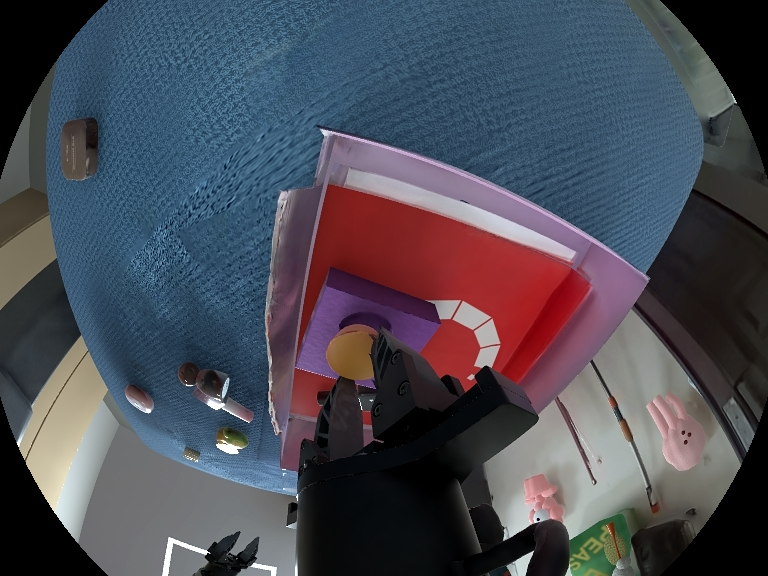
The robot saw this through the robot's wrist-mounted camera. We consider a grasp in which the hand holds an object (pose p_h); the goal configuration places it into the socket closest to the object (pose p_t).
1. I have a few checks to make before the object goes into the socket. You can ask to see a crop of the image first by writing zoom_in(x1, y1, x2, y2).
zoom_in(300, 270, 430, 400)
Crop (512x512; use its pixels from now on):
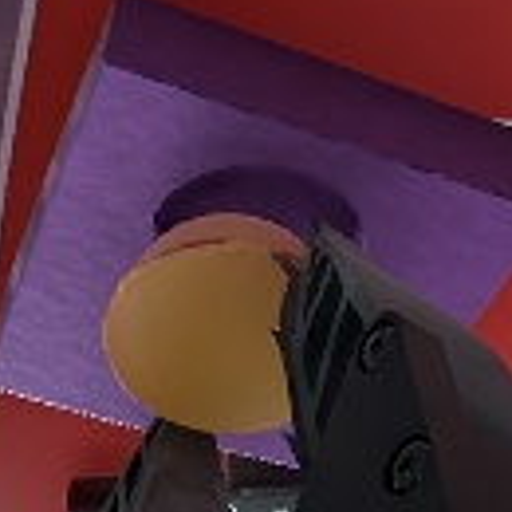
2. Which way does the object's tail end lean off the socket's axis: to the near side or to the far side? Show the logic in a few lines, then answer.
Leading end at (231,285)
10 mm back along its center line: (228,321)
If it were straight, that would be at (230,328)
The difference has a component of 6.6 px to the near side
At about 4.11 px/mm, that's 6.6 / 4.11 = 1.6 mm
Its tail end leans asin(1.6 / 10) = 9° that way, so its leading end points to the far side
=> Near side
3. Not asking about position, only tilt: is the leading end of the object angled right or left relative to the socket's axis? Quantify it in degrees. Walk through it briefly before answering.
Leading end at (231,285)
10 mm back along its center line: (228,321)
If it were straight, that would be at (230,328)
The difference has a component of 1.3 px left
At about 6.07 px/mm, that's 1.3 / 6.07 = 0.2 mm
Its tail end leans asin(0.2 / 10) = 1° that way, so its leading end points right
=> Right, 1°
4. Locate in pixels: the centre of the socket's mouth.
(256,249)
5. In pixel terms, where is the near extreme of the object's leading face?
(231,209)
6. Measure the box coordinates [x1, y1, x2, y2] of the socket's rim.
[147, 164, 364, 323]
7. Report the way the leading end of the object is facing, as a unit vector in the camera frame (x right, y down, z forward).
[-0.04, -0.41, 0.91]
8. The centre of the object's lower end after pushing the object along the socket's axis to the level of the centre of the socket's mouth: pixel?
(231,249)
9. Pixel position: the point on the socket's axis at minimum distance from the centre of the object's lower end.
(256,285)
